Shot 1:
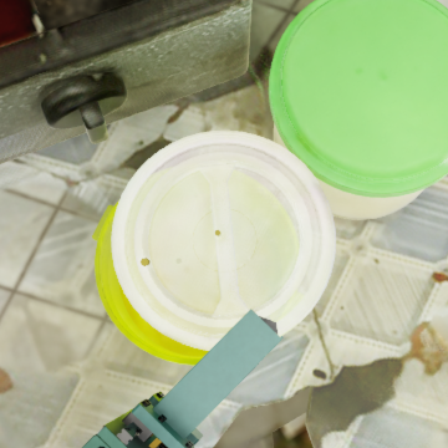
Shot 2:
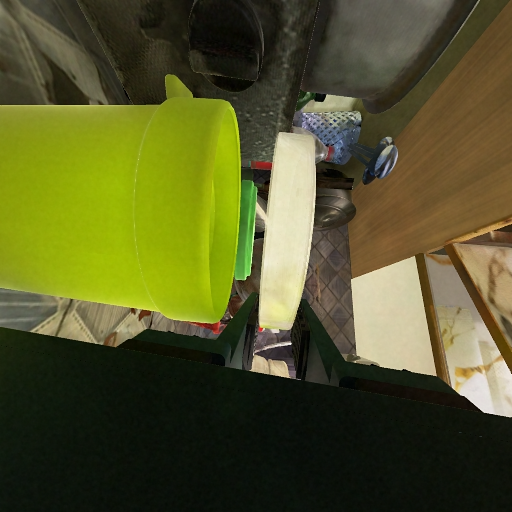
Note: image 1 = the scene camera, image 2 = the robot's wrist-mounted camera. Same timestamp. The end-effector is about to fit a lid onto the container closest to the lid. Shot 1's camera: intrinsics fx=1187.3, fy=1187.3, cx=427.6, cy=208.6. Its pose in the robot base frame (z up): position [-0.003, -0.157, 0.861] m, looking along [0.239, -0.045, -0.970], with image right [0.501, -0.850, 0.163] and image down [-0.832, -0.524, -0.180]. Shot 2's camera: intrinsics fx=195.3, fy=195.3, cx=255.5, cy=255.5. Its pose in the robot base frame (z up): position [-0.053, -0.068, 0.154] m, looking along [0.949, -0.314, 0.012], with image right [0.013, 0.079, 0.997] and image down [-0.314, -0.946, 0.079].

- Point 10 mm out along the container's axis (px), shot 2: (246, 223)
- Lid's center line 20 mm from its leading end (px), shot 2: (297, 237)
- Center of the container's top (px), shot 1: (199, 261)
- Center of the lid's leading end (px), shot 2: (269, 235)
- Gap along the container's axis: 26 mm
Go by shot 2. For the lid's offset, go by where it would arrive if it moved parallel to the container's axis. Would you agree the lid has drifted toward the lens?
No
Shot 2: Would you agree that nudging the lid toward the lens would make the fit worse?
No
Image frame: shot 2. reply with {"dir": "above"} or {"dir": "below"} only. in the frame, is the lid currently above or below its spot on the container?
{"dir": "below"}
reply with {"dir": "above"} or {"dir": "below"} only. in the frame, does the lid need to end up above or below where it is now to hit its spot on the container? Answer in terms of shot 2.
{"dir": "above"}
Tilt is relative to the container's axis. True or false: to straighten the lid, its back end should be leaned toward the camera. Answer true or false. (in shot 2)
false
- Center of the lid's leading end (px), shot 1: (226, 241)
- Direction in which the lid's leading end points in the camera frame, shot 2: [-0.99, -0.10, 0.09]
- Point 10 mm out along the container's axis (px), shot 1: (198, 259)
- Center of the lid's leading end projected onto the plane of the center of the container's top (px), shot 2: (233, 232)
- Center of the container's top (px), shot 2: (231, 222)
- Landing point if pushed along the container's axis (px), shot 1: (226, 248)
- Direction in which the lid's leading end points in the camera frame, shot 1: [-0.10, 0.10, 0.99]
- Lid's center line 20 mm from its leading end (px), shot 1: (223, 239)
